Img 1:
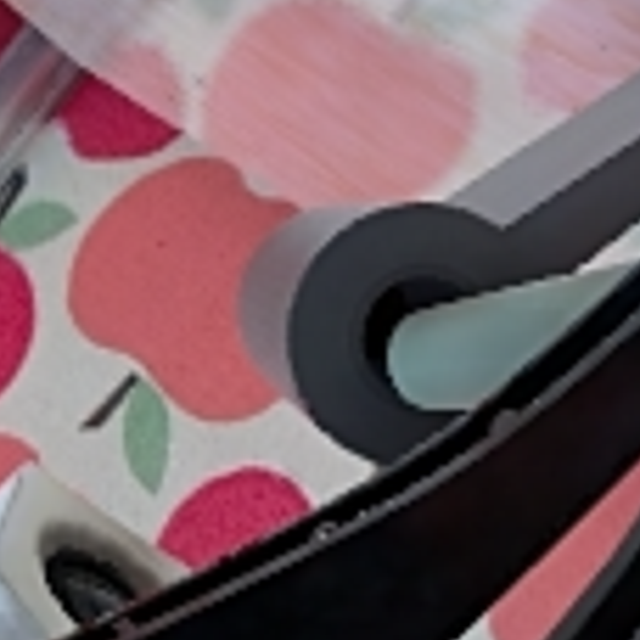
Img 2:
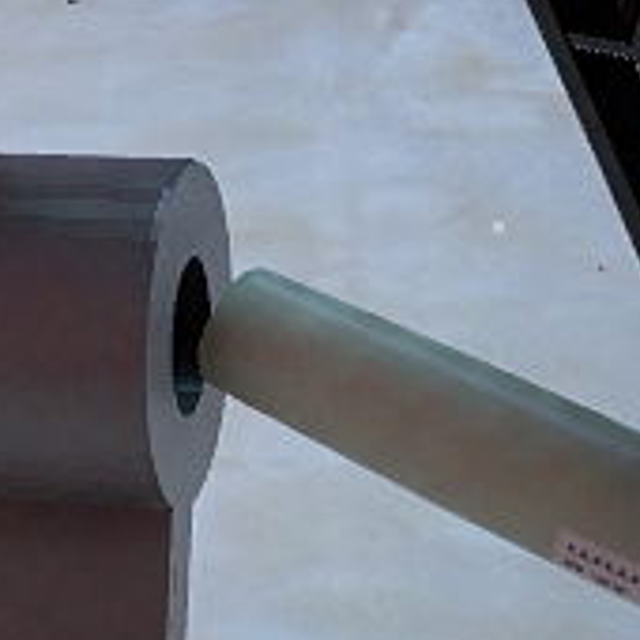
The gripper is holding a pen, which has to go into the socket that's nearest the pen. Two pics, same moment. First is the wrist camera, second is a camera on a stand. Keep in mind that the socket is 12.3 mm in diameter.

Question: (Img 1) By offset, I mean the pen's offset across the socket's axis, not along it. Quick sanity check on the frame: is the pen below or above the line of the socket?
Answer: Below

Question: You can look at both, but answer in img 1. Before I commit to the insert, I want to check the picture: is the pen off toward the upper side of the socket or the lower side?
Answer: It's off toward the lower side in the picture.

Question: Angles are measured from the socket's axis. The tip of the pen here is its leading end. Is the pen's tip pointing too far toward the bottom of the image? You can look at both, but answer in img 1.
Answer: Yes

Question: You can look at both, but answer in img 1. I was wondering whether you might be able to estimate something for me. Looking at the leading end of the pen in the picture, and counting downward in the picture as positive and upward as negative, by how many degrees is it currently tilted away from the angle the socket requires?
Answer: +8°

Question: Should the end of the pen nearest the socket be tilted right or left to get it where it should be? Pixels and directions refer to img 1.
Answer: right

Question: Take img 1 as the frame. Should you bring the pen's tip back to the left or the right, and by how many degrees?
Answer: The right, 21°

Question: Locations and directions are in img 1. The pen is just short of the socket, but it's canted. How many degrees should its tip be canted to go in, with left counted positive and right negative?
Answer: -21°
